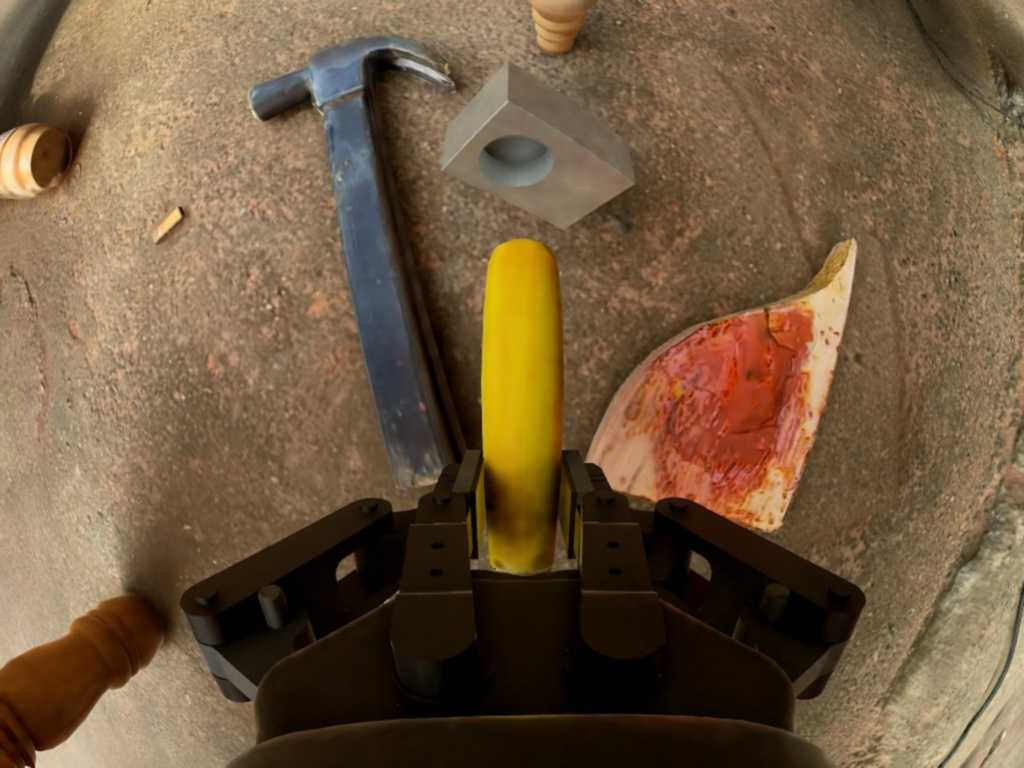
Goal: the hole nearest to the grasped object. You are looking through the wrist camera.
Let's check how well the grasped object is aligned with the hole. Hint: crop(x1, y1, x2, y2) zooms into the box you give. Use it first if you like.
crop(300, 80, 760, 540)
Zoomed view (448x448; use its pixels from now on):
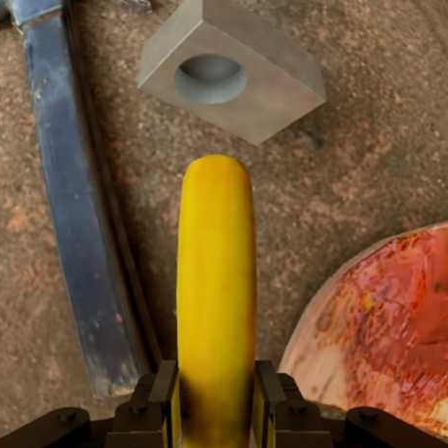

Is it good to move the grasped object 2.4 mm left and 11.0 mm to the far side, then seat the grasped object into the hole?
Not yet. That move goes the wrong way. Swing the grasped object's back end 9.8° to the near side, pivoting on its leading end. Shift the grasped object 2.4 mm left and 11.0 mm to the near side. Then slide it straight in.
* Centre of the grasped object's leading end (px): (217,161)
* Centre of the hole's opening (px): (210,80)
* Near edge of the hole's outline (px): (210,53)
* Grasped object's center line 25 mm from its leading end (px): (217,225)
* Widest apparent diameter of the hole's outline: 73 px
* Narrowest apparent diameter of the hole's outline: 50 px
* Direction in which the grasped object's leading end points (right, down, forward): [0.01, -0.99, 0.14]
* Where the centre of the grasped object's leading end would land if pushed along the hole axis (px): (216,98)
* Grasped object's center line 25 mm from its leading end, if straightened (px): (217,220)
